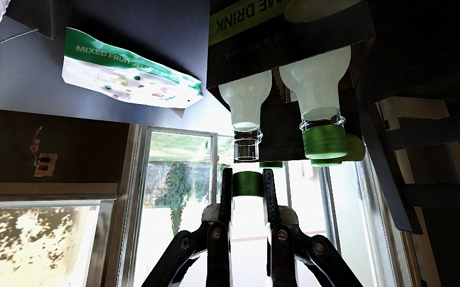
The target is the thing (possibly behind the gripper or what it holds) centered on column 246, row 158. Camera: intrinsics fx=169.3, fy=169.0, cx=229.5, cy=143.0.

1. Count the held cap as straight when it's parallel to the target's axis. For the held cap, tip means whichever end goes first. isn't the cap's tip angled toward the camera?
no
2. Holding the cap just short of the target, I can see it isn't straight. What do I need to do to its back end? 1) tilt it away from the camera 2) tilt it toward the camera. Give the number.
1
